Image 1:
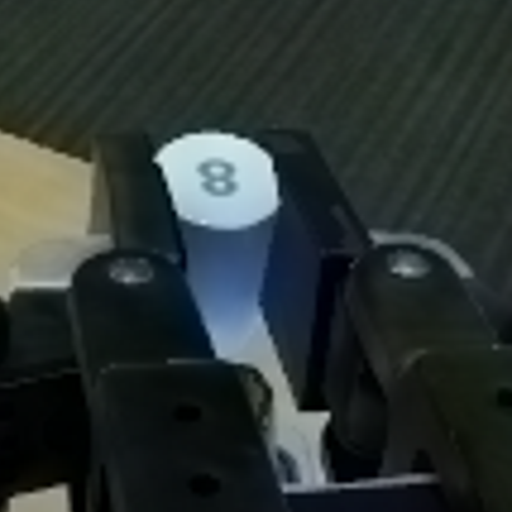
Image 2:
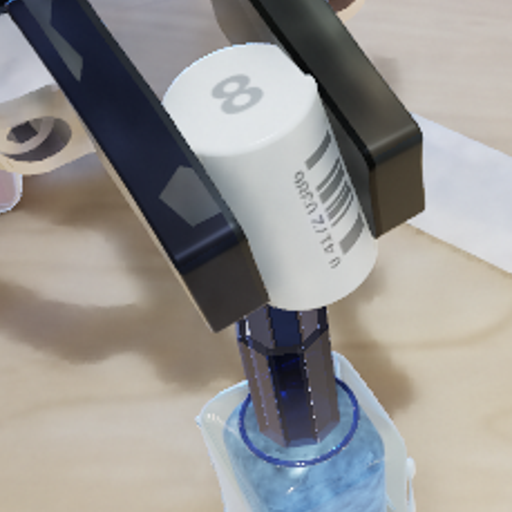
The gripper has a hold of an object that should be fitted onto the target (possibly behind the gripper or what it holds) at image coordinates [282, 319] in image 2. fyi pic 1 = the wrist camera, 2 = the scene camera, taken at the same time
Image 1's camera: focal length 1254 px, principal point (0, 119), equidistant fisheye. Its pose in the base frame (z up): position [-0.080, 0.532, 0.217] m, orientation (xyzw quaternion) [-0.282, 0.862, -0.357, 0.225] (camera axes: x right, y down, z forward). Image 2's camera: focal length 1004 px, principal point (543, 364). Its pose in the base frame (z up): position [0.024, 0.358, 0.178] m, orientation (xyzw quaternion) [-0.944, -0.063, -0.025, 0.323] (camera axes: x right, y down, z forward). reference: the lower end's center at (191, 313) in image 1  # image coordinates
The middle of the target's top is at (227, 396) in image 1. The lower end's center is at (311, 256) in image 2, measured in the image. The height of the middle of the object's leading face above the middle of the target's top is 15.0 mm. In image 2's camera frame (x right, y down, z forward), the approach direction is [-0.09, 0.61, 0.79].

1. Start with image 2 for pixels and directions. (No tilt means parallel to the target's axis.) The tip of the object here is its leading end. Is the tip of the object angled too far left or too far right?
Too far right
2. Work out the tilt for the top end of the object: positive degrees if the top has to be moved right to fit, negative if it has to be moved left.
+12°
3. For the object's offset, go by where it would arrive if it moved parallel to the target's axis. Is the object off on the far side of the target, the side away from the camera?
No
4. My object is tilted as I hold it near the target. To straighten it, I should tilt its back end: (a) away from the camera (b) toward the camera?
a
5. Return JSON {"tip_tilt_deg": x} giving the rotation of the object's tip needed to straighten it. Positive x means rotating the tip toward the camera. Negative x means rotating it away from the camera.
{"tip_tilt_deg": 2}
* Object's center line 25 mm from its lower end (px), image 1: (216, 191)
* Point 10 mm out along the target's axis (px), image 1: (224, 355)
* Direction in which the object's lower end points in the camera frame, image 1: [-0.01, 0.73, 0.69]
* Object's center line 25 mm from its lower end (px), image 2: (244, 112)
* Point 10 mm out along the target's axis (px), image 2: (273, 271)
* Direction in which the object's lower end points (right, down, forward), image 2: [0.10, 0.54, 0.84]
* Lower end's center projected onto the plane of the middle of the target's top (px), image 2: (321, 329)
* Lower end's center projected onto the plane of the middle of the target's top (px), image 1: (198, 376)
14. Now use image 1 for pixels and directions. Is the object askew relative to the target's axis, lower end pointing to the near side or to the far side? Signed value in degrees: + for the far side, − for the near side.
2
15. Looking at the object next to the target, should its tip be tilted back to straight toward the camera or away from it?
Its tip should be tilted back toward the camera.
